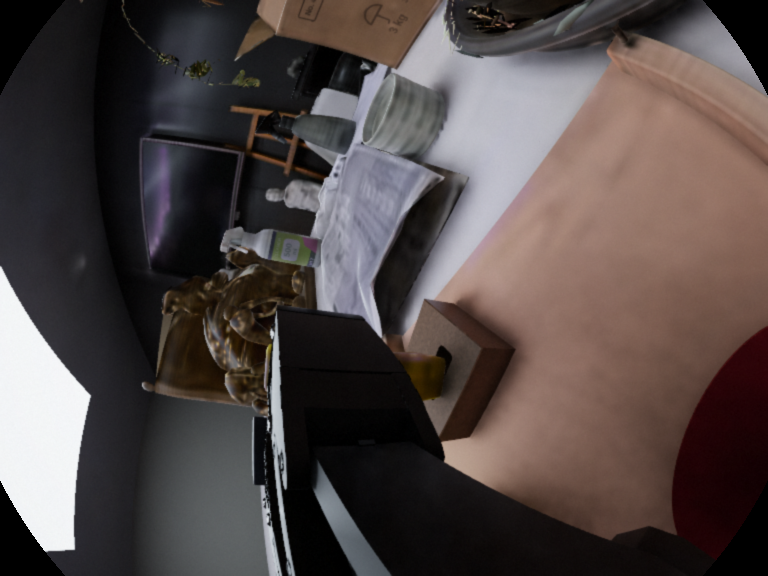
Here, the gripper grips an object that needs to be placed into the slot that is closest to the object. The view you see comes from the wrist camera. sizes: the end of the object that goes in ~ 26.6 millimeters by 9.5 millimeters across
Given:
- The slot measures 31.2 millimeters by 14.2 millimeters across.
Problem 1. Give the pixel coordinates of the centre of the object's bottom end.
(440, 377)

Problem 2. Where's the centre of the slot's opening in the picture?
(437, 373)

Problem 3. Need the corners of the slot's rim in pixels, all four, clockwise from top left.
(440, 343), (453, 356), (433, 402), (422, 387)

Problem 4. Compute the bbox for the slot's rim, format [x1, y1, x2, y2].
[422, 343, 453, 402]

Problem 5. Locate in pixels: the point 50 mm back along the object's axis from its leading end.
(352, 375)

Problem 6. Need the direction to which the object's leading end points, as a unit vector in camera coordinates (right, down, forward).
[0.93, 0.13, 0.35]

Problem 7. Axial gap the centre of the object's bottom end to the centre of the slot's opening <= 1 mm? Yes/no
yes

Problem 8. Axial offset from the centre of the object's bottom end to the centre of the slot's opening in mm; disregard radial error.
0.8 mm

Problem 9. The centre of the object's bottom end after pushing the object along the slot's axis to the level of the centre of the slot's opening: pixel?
(441, 377)

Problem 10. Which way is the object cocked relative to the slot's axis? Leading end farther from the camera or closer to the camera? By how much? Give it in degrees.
closer, 3°

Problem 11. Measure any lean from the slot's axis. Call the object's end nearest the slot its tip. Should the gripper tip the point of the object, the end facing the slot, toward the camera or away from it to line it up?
Away from it

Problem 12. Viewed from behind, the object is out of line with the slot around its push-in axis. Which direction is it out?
Counterclockwise

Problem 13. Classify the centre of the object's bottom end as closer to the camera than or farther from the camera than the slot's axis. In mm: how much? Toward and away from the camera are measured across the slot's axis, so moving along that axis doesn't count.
closer, 4.7 mm
